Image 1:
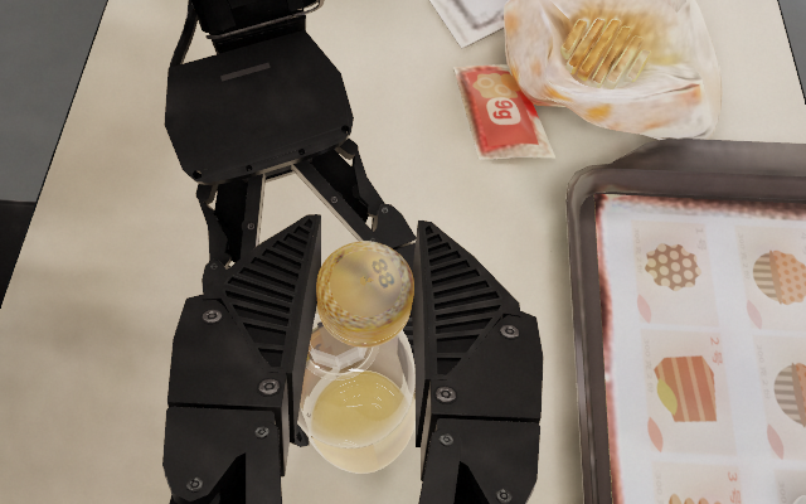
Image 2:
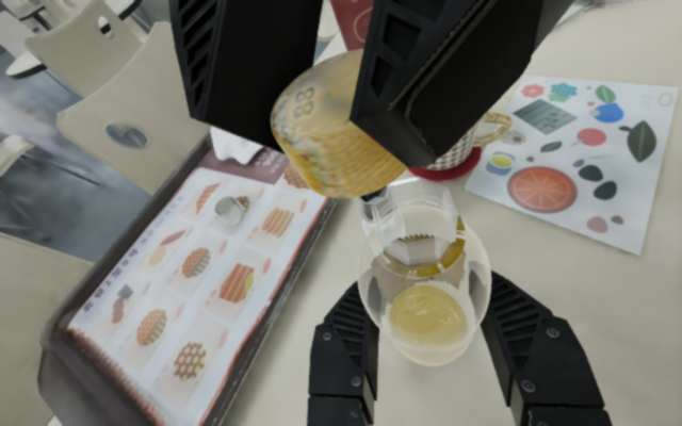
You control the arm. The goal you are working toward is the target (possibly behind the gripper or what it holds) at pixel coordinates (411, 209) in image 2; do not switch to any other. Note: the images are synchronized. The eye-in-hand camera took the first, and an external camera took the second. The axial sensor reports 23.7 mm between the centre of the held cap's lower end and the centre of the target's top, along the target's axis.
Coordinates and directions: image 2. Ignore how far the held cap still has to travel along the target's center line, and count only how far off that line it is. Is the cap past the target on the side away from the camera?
Yes
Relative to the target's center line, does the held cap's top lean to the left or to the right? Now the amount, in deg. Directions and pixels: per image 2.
4° left
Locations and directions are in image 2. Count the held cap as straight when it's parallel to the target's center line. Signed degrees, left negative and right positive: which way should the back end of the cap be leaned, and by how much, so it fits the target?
+4°
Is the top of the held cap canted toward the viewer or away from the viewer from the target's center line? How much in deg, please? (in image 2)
2° away
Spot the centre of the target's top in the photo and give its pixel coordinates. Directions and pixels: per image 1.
(335, 326)
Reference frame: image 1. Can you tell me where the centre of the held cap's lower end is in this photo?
(364, 302)
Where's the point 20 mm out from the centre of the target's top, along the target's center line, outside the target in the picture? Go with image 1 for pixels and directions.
(329, 306)
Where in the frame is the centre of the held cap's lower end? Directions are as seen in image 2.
(357, 148)
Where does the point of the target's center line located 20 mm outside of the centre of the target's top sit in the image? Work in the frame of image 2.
(406, 164)
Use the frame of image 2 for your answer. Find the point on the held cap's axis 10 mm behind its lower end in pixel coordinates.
(343, 116)
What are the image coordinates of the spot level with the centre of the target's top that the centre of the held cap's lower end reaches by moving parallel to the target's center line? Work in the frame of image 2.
(374, 201)
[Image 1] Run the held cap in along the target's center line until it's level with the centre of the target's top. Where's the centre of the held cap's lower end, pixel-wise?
(368, 326)
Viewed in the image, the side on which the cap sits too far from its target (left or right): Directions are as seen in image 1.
Right
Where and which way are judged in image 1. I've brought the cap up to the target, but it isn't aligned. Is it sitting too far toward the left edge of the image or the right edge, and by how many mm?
The right edge, 11.5 mm
